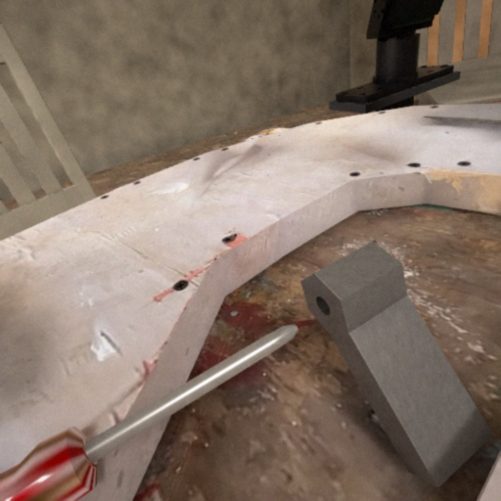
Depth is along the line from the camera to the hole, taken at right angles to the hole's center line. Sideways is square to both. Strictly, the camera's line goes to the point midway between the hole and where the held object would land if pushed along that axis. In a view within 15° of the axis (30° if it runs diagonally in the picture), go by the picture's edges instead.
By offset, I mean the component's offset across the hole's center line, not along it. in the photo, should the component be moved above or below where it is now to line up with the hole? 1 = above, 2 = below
1

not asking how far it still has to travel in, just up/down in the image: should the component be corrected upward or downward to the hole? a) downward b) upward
b

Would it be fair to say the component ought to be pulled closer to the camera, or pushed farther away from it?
pulled

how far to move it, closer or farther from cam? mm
closer, 2 mm
